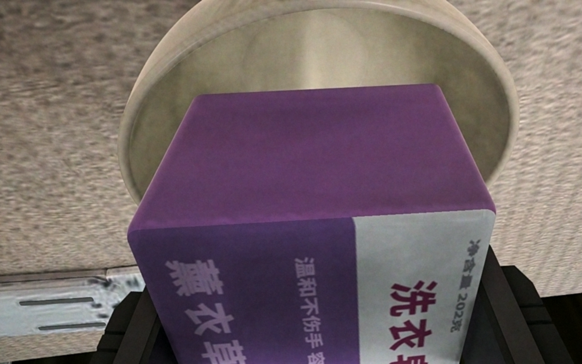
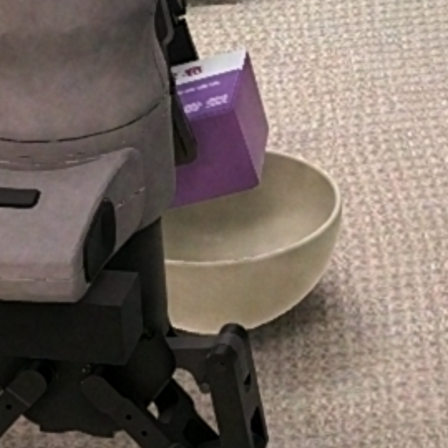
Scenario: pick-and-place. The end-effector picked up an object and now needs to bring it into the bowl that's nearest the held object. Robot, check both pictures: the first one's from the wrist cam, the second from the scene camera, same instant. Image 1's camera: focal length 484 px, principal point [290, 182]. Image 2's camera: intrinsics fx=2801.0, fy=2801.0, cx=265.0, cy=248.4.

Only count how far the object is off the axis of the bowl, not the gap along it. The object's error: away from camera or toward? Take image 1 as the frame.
Toward the camera.
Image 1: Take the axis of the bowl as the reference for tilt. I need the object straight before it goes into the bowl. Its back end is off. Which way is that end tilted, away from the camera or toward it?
Toward the camera.
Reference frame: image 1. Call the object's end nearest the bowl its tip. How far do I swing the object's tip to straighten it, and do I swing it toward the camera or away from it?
14°, toward the camera
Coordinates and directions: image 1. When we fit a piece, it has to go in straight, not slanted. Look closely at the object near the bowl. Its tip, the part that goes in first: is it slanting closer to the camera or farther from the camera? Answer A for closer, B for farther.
B
